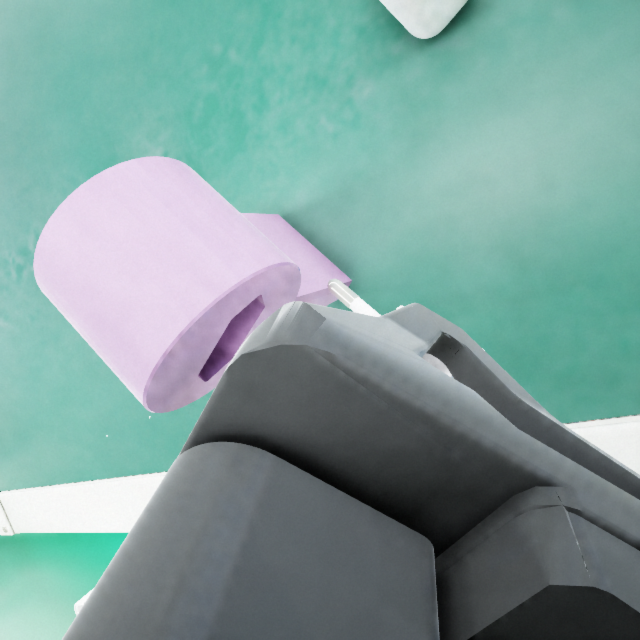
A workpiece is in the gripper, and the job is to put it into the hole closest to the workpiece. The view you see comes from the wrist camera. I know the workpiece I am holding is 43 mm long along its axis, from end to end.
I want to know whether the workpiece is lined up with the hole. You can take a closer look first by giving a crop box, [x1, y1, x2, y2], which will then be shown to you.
[150, 80, 500, 430]
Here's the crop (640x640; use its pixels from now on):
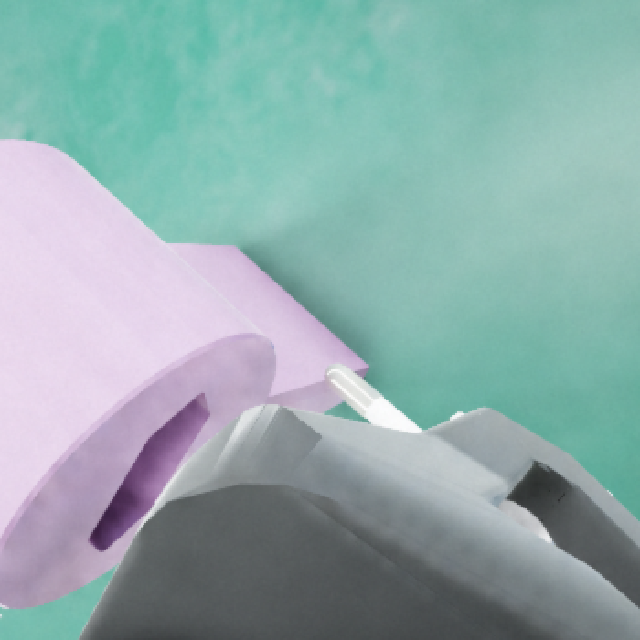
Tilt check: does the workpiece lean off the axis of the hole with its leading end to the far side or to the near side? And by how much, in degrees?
Far side, 7°
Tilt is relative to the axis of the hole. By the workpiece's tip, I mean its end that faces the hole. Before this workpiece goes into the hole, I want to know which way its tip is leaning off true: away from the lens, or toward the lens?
Away from the lens
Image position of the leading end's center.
(302, 414)
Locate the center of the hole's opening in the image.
(149, 477)
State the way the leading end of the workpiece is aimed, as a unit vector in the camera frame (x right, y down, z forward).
[-0.69, -0.65, 0.32]
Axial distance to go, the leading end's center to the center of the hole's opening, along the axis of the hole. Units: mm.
11 mm
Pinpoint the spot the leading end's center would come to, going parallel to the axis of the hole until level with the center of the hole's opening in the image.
(251, 366)
